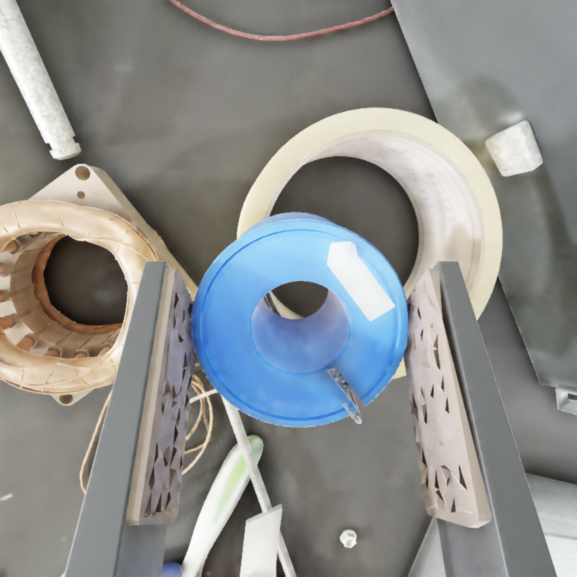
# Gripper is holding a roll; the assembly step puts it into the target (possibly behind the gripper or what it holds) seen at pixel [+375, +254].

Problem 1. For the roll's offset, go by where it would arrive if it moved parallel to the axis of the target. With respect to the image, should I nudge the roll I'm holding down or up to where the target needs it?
up
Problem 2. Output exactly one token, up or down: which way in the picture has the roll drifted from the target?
down
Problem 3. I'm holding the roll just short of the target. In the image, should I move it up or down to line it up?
up
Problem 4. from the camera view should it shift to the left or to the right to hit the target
to the right
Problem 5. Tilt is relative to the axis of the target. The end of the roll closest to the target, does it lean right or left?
It leans right.
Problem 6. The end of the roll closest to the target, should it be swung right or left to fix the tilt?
It should be swung left.
